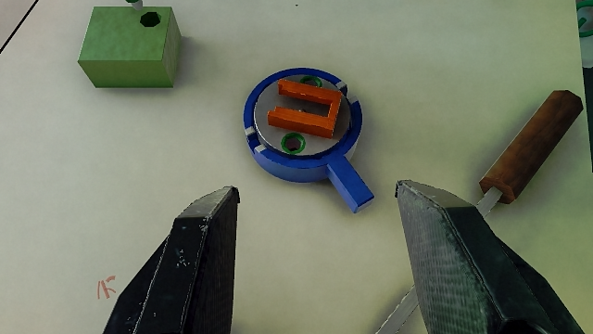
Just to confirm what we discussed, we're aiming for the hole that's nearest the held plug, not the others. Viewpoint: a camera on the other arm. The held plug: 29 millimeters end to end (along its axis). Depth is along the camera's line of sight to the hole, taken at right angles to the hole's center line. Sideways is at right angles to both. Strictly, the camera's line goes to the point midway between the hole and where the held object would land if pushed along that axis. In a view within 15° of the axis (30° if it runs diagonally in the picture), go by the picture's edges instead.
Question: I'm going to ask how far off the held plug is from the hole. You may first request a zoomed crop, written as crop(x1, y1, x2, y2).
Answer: crop(100, 0, 200, 100)
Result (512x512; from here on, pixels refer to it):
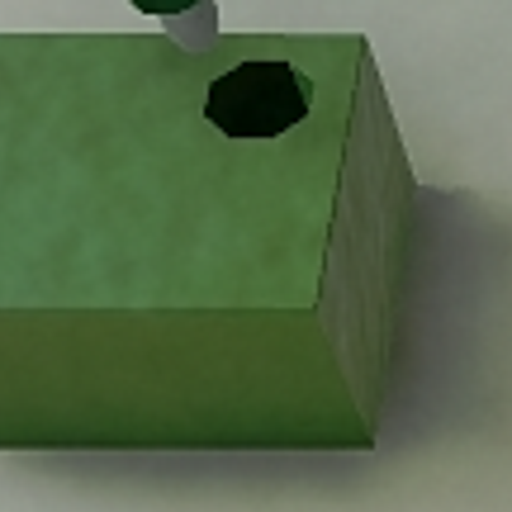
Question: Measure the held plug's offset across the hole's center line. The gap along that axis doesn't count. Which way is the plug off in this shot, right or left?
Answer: It's off to the left.
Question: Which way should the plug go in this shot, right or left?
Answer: It should go right.
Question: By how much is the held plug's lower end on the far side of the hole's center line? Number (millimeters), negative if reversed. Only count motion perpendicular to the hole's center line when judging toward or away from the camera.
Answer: -0.6
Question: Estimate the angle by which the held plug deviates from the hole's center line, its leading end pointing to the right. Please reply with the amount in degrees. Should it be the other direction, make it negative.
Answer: +3
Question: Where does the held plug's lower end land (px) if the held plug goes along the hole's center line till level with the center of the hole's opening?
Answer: (231, 111)
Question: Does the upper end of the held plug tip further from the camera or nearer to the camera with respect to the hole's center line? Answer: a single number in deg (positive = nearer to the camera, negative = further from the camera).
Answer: 0
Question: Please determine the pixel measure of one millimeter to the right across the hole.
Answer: 8.1
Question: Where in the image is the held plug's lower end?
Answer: (200, 40)
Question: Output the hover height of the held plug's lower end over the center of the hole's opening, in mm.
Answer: 11.3 mm
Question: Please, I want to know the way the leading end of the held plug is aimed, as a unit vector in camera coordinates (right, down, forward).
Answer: [0.03, 0.41, 0.91]
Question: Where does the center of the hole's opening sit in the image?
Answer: (259, 99)
